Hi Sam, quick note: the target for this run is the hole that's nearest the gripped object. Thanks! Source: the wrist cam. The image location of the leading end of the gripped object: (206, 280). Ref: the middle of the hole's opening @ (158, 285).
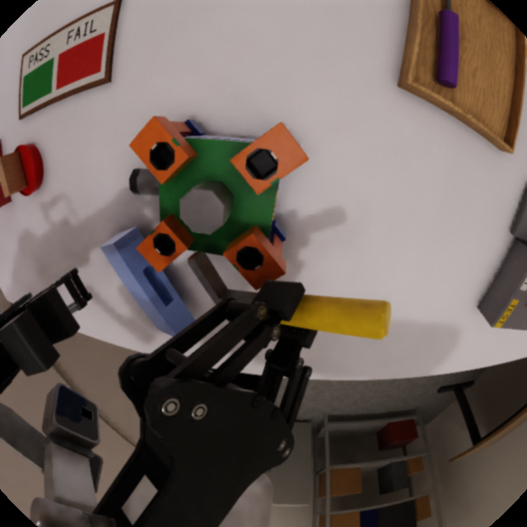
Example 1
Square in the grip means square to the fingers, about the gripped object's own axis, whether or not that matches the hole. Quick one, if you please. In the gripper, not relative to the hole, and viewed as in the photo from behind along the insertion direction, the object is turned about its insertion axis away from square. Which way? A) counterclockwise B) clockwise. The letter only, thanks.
B
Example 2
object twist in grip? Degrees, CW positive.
+6.3°
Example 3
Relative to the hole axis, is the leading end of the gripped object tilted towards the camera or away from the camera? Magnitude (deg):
away, 4.2°
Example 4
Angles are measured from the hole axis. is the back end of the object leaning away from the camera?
no
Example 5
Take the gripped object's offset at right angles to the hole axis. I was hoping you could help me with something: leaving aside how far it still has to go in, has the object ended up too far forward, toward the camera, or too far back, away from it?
forward
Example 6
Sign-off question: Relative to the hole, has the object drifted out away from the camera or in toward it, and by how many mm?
In toward the camera, 5.4 mm
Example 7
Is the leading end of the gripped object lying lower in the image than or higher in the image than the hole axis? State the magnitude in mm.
higher, 8.0 mm
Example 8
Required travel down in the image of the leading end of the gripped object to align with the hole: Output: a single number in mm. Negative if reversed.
8.0
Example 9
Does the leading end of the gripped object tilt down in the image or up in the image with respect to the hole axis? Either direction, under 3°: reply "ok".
ok
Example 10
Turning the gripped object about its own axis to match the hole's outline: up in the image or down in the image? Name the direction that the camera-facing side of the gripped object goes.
up
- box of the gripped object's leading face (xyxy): [186, 252, 225, 305]
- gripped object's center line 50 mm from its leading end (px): (269, 285)
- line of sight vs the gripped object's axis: 35.2°
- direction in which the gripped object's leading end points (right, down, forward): [-0.75, 0.00, 0.66]
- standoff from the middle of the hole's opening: 71.7 mm
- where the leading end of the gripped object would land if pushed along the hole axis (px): (153, 275)
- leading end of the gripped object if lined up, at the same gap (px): (211, 293)
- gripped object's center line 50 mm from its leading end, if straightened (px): (274, 284)
